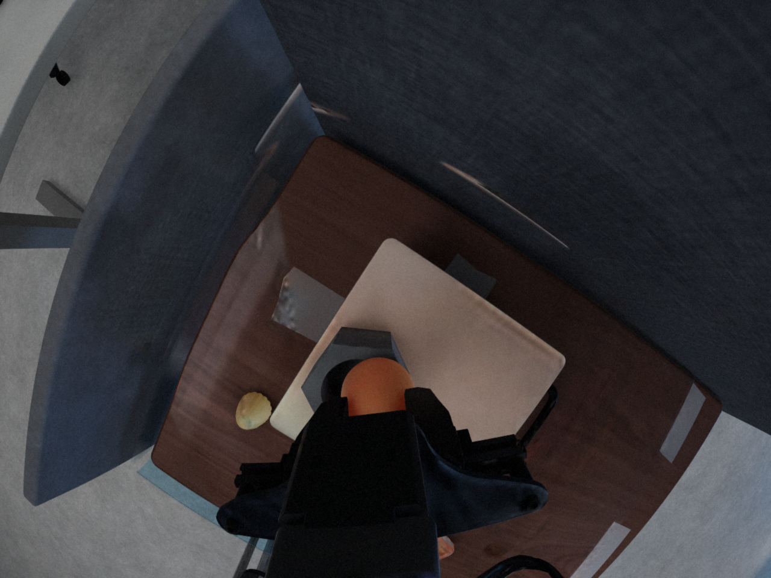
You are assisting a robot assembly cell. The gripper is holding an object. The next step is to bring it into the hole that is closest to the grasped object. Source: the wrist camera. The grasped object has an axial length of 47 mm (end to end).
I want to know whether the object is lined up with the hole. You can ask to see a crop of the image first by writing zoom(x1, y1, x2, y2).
zoom(290, 240, 480, 430)
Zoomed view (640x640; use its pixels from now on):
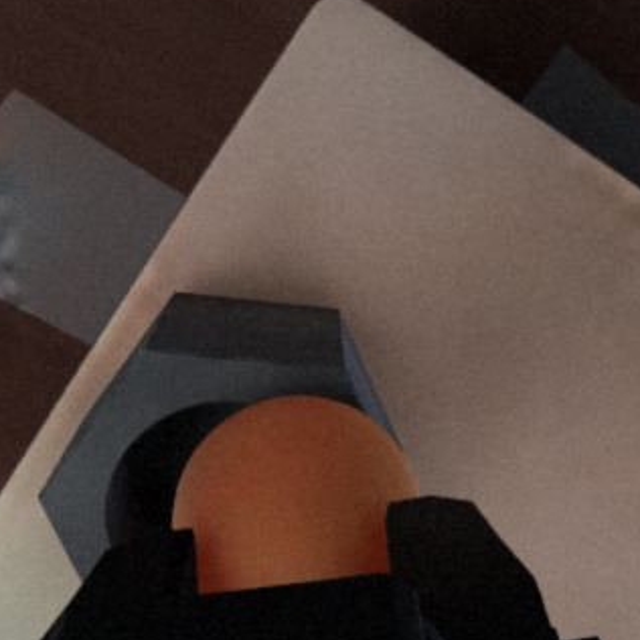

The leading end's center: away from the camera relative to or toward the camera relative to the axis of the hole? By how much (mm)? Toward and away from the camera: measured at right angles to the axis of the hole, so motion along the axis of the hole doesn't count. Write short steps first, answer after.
Leading end at (300, 512), hole at (229, 521)
Gap along the axis ≈ 1.5 mm
Pushed straight in, it lands at (300, 509)
Its miss has a component of 19.1 px toward the camera
Scale that way ≈ 6.21 px/mm
Offset = 19.1 / 6.21 = 3.1 mm
Final answer: toward, 3.1 mm
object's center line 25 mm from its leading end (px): (299, 578)
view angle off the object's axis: 20°
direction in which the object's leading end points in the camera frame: [-0.01, -0.09, 1.00]
